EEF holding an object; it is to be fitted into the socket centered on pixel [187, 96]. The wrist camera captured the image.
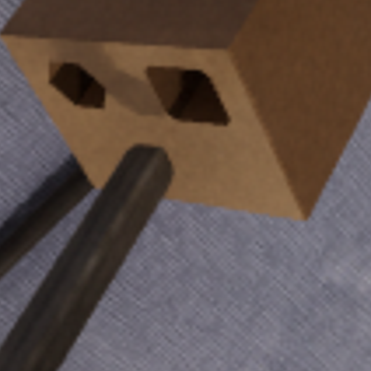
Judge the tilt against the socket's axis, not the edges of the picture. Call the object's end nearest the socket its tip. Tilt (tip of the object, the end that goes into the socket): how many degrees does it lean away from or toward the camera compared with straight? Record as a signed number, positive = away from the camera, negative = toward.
7°
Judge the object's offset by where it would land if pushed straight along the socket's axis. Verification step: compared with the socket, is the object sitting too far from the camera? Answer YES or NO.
YES
